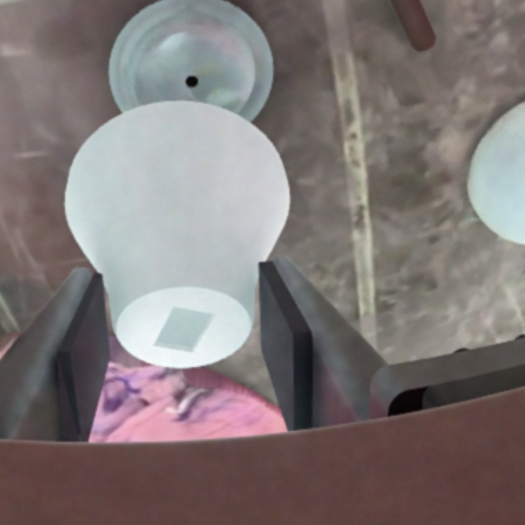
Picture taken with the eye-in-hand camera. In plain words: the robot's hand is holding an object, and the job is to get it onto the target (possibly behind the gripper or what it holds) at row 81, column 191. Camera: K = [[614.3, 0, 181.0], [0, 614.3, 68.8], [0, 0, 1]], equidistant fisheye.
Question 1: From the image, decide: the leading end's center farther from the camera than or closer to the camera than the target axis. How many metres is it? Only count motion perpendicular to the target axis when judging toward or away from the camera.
0.018 m farther

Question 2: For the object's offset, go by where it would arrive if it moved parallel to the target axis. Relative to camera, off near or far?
Far

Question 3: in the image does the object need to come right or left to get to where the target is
right

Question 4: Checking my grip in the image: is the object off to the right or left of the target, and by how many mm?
Left, 5 mm

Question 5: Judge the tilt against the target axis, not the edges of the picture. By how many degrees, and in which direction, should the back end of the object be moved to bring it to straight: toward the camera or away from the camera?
5°, toward the camera

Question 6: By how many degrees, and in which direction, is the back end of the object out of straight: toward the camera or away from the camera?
5°, away from the camera
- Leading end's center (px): [176, 191]
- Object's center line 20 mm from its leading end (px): [179, 243]
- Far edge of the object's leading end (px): [180, 266]
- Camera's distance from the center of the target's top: 18.3 cm
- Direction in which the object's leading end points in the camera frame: [-0.04, -0.46, 0.89]
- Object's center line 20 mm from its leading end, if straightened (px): [177, 238]
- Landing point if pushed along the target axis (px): [176, 135]
